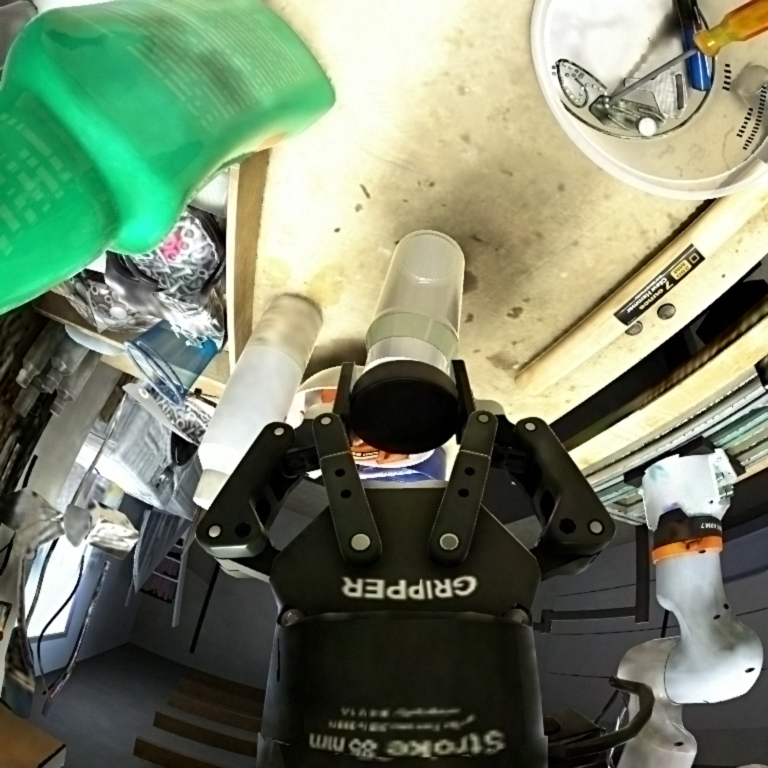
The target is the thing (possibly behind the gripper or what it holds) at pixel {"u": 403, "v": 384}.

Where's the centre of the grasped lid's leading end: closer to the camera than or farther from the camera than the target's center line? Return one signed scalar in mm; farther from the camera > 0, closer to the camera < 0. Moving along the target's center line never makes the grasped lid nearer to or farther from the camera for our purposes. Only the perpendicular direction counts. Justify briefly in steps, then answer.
Leading end at [405, 402], target at [403, 384]
Gap along the axis ≈ 9.5 mm
Pushed straight on, it lands at [408, 385]
Its miss has a component of 0.3 px farther from the camera
Scale that way ≈ 1.22 px/mm
Offset = 0.3 / 1.22 = 0.2 mm
Answer: 0.2
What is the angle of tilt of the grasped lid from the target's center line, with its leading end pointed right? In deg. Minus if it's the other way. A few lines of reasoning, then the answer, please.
Leading end at [405, 402]
10 mm back along its center line: [404, 418]
If it were straight, that would be at [401, 421]
The difference has a component of 2.6 px right
At about 2.26 px/mm, that's 2.6 / 2.26 = 1.2 mm
Its back end leans asin(1.2 / 10) = 7° that way, so its leading end points left
Answer: -7
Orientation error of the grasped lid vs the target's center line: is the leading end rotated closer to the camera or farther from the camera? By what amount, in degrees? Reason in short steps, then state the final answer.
Leading end at [405, 402]
10 mm back along its center line: [404, 418]
If it were straight, that would be at [401, 421]
The difference has a component of 2.7 px closer to the camera
At about 1.13 px/mm, that's 2.7 / 1.13 = 2.4 mm
Its back end leans asin(2.4 / 10) = 14° that way, so its leading end points farther from the camera
Answer: 14 degrees farther
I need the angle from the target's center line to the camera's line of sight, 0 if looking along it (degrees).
55
